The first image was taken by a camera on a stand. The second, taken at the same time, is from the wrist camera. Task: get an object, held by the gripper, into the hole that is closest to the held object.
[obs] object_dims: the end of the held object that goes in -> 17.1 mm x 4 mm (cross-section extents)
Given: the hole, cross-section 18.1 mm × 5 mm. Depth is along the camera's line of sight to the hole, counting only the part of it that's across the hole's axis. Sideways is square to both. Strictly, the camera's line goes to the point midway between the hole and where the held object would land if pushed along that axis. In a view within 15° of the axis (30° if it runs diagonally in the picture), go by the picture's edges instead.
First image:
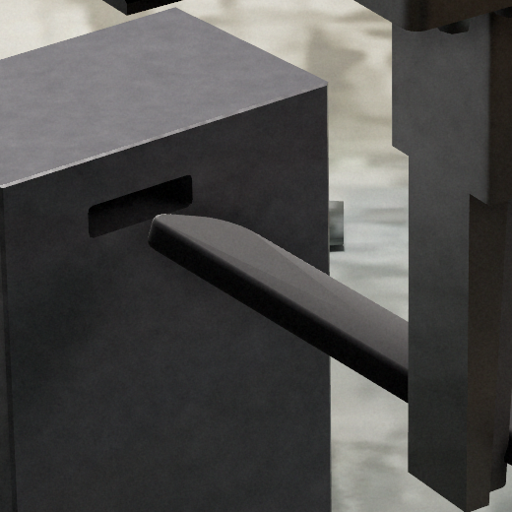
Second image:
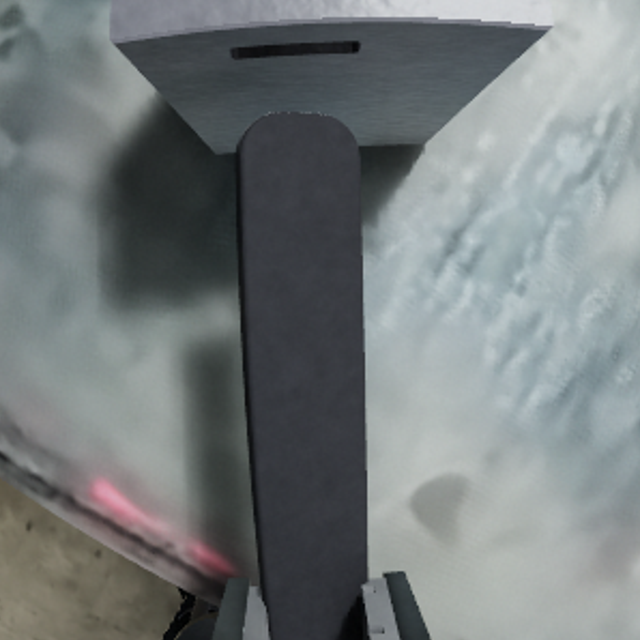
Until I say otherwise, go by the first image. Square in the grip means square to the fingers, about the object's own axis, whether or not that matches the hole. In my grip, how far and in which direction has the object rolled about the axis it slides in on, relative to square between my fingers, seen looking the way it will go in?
19.1° clockwise
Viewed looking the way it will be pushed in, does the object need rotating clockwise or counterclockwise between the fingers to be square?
counterclockwise
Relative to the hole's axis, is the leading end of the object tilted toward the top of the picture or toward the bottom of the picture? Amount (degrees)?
1.1° up
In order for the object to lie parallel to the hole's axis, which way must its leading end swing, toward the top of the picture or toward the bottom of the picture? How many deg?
1.1° down
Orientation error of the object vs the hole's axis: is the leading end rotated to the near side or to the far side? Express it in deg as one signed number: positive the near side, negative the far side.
-1.2
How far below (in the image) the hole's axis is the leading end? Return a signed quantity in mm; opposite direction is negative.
-0.2
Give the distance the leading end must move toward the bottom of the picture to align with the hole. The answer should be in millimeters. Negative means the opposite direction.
0.2
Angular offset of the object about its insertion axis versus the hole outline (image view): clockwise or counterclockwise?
clockwise
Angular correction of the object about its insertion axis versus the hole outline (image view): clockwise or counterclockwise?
counterclockwise
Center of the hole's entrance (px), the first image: (140, 206)
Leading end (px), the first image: (181, 227)
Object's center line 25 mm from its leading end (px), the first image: (286, 289)
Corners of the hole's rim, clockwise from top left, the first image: (87, 207), (192, 173), (192, 205), (88, 239)
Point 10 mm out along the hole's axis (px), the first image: (182, 229)
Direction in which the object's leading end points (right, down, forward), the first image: [-0.52, -0.35, 0.78]
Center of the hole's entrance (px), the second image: (295, 49)
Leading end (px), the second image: (297, 114)
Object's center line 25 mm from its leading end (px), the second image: (301, 296)
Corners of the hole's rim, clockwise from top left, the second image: (228, 48), (361, 41), (358, 53), (232, 59)
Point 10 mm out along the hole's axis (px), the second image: (298, 116)
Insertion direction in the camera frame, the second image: [-0.05, -0.98, -0.17]
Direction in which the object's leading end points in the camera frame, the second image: [-0.02, -0.99, -0.17]
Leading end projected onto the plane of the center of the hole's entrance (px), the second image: (295, 48)
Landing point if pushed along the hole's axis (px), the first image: (140, 204)
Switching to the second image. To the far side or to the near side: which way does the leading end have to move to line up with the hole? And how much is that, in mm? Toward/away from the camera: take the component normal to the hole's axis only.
0.3 mm to the far side
